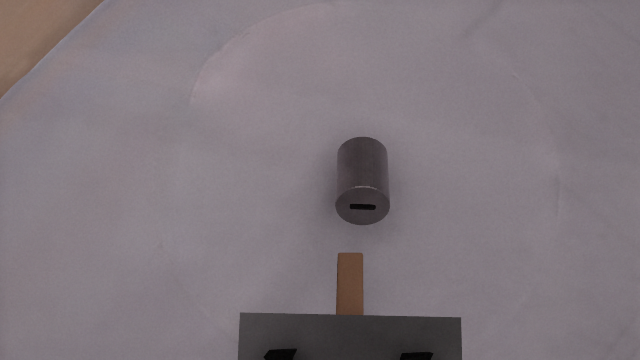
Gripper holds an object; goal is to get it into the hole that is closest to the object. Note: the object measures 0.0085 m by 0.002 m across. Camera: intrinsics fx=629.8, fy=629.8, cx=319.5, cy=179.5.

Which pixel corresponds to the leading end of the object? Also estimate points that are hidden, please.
[350, 253]

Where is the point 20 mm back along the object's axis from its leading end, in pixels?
[349, 303]

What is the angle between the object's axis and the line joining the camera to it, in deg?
50 degrees

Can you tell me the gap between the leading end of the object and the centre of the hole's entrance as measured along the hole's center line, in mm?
16 mm

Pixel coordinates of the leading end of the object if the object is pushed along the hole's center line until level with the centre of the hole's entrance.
[350, 217]

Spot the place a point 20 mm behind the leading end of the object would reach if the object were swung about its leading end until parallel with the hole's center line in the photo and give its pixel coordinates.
[349, 302]

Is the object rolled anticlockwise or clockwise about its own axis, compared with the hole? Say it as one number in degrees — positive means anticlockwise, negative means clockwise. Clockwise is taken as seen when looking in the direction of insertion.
3

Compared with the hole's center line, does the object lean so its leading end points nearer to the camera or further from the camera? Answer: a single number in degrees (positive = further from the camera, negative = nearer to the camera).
-1

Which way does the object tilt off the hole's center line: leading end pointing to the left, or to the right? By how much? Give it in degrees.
0 degrees

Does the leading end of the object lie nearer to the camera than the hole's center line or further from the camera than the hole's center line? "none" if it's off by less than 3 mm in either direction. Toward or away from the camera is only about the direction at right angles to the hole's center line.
Further

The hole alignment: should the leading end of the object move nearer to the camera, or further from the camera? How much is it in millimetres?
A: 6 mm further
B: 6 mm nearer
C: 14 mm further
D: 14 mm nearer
B
